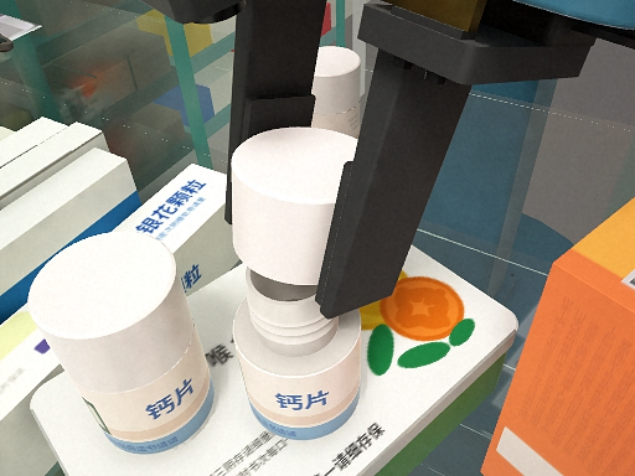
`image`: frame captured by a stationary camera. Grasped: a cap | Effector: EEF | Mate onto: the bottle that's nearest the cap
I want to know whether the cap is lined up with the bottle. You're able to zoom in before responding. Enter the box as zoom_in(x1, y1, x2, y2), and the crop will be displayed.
zoom_in(220, 130, 450, 360)
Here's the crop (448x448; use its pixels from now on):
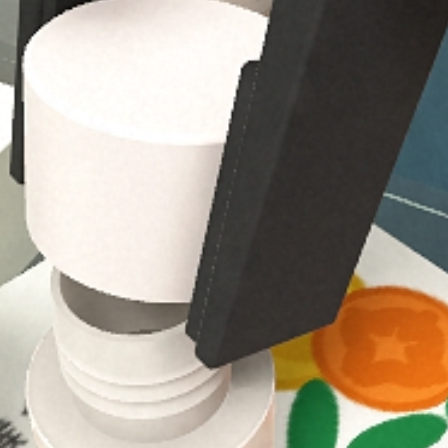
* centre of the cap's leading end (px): (162, 214)
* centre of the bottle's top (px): (139, 273)
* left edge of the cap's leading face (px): (25, 214)
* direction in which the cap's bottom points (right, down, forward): [-0.07, 0.80, 0.59]
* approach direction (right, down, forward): [0.04, 0.73, 0.68]
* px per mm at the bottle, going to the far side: 4.9
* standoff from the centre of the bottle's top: 3.8 mm
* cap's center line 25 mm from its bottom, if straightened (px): (150, 78)
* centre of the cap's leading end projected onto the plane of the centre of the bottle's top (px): (163, 233)
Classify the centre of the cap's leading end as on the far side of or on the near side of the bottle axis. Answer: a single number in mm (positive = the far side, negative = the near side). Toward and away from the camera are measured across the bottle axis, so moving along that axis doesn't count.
+7.9
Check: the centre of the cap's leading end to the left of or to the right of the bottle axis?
right
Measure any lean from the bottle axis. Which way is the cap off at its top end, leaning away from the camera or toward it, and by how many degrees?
Away from the camera, 6.1°
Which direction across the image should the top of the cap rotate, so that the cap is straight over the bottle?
Left
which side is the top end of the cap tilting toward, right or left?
right
